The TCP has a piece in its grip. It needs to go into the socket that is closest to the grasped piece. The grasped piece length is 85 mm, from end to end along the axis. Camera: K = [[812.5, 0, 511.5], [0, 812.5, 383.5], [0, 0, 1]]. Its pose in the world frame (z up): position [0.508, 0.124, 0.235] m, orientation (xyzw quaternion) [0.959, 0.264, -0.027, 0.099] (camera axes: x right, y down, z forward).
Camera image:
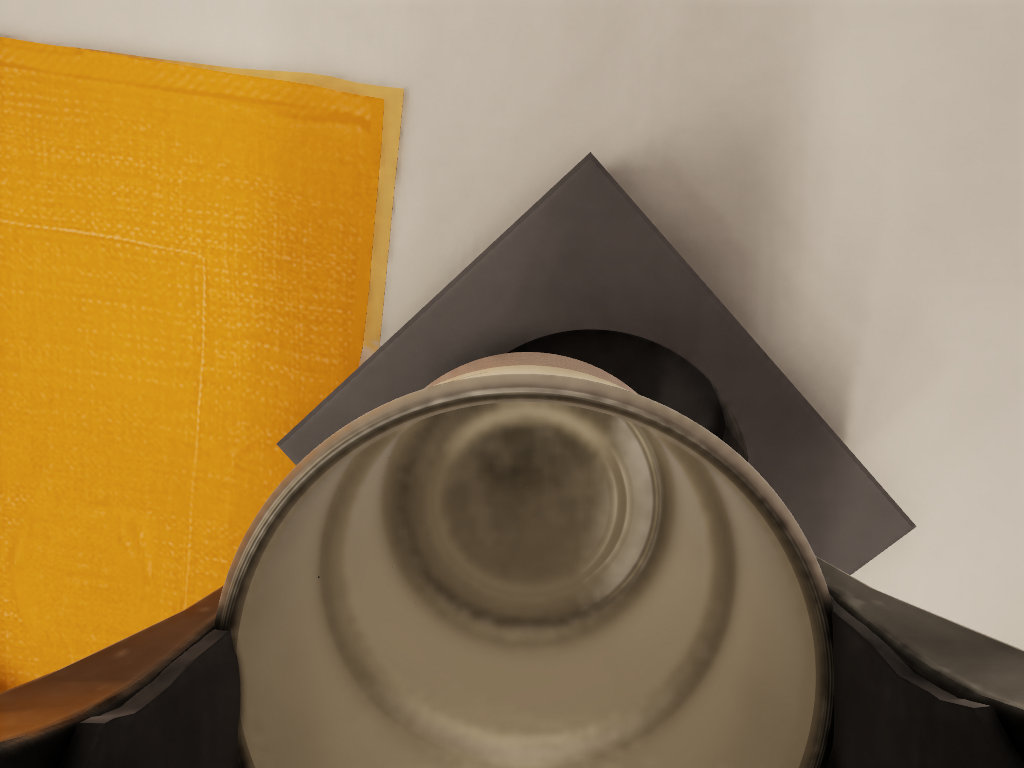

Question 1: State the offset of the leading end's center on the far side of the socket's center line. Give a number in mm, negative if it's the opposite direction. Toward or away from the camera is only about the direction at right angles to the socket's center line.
+4.6

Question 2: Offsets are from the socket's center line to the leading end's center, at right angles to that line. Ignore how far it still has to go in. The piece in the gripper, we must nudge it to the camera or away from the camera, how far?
To the camera, 4.6 mm.

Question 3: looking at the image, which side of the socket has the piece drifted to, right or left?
left

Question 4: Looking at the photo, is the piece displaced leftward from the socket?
Yes

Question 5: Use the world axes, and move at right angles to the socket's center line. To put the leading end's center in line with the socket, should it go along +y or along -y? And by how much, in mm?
9.5 mm +y

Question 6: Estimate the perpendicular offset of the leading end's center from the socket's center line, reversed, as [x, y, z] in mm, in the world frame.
[10.7, 9.5, 0.0]

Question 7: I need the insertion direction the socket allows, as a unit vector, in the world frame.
[0.00, 0.00, -1.00]

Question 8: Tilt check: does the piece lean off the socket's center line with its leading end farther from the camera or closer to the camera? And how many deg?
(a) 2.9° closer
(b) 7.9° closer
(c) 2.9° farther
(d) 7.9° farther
c

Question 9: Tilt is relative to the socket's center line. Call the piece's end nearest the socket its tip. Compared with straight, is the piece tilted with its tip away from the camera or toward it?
It's tilted with its tip away from the camera.

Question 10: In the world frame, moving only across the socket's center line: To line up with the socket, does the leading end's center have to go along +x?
Yes

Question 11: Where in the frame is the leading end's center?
(527, 501)

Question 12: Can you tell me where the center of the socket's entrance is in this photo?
(590, 485)

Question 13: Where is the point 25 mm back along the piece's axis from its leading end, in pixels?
(526, 537)

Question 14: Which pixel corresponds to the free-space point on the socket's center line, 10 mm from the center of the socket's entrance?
(589, 499)

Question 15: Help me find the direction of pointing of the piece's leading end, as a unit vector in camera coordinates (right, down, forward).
[0.02, -0.14, 0.99]

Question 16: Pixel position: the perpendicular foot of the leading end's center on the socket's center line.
(589, 491)

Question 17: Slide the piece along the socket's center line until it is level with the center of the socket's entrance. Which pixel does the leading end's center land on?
(529, 495)
